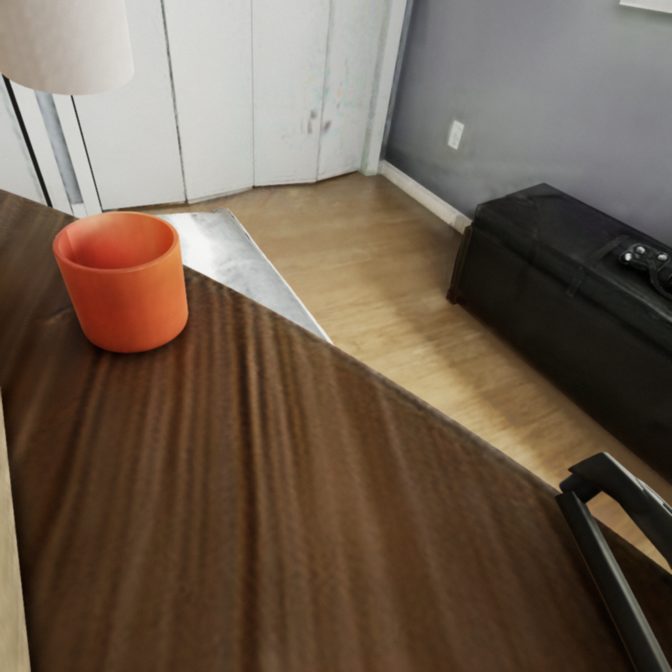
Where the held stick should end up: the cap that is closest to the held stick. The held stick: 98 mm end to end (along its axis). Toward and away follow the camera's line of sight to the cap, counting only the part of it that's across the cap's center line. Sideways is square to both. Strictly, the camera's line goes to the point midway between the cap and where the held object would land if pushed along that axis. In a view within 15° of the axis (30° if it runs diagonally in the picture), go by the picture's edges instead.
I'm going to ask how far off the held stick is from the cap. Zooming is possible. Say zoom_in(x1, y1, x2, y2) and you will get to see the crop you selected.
zoom_in(0, 0, 390, 390)
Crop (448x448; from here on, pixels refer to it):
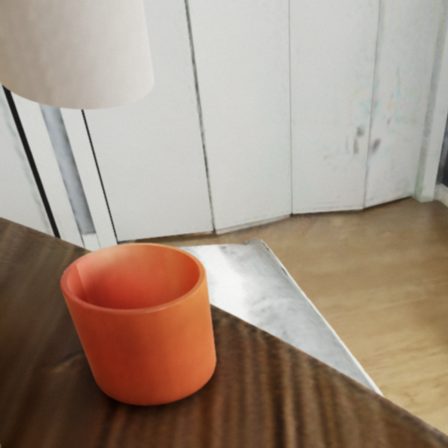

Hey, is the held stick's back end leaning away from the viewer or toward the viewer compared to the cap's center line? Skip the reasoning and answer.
Toward

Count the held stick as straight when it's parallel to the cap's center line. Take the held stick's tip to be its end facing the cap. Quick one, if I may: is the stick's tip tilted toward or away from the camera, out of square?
Away
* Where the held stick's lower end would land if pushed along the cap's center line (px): [121, 247]
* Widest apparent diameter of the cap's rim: 133 px
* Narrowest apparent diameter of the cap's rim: 63 px

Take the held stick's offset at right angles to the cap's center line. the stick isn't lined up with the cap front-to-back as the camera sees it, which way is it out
back, away from the camera

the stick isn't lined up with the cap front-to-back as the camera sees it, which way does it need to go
forward, toward the camera
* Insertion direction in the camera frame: [-0.13, 0.72, 0.68]
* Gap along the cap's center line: 32.1 mm
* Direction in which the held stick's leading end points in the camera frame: [-0.21, 0.58, 0.78]
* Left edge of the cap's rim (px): [66, 282]
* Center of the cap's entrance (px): [136, 274]
